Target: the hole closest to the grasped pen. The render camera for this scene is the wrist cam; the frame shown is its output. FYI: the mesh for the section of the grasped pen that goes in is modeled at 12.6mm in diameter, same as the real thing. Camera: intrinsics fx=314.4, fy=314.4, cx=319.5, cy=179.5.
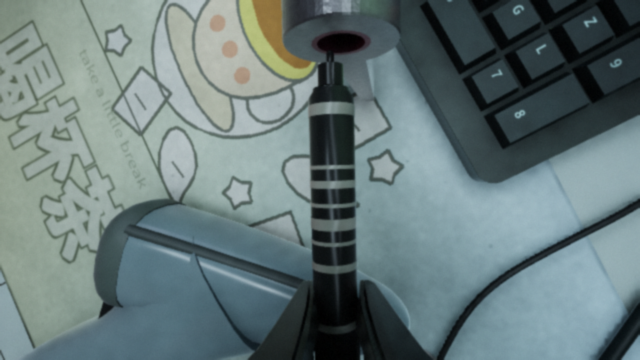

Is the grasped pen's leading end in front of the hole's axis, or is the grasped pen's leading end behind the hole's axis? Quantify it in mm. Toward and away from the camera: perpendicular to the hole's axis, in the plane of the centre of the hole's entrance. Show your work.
Leading end at (330, 50), hole at (340, 43)
Gap along the axis ≈ 2.8 mm
Pushed straight in, it lands at (329, 39)
Its miss has a component of 4.6 px toward the viewer
Scale that way ≈ 1.52 px/mm
Offset = 4.6 / 1.52 = 3.0 mm
Answer: 3.0 mm in front
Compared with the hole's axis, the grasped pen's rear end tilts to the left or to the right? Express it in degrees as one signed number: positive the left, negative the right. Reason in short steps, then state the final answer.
Leading end at (330, 50)
50 mm back along its center line: (333, 233)
If it were straight, that would be at (333, 234)
The difference has a component of 0.4 px to the right
At about 3.63 px/mm, that's 0.4 / 3.63 = 0.1 mm
Its rear end leans asin(0.1 / 50) = 0° that way
Answer: 0
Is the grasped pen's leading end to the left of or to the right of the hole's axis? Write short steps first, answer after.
Leading end at (330, 50), hole at (340, 43)
Gap along the axis ≈ 2.8 mm
Pushed straight in, it lands at (329, 39)
Its miss has a component of 11.0 px to the left
Scale that way ≈ 3.65 px/mm
Offset = 11.0 / 3.65 = 3.0 mm
Answer: left
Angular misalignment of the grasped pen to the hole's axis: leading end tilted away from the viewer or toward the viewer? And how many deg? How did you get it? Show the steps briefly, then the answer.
If it were straight, the grasped pen would be seen about 69° from end-on
It's seen about 70° from end-on
Its rear end leans 70 - 69 = 1° away from the viewer, so its leading end points toward the viewer
Answer: 1 degree toward
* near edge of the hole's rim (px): (341, 33)
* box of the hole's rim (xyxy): [317, 33, 365, 52]
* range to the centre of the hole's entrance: 9.6 cm
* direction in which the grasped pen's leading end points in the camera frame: [-0.02, -1.00, -0.04]
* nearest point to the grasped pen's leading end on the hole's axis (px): (341, 53)
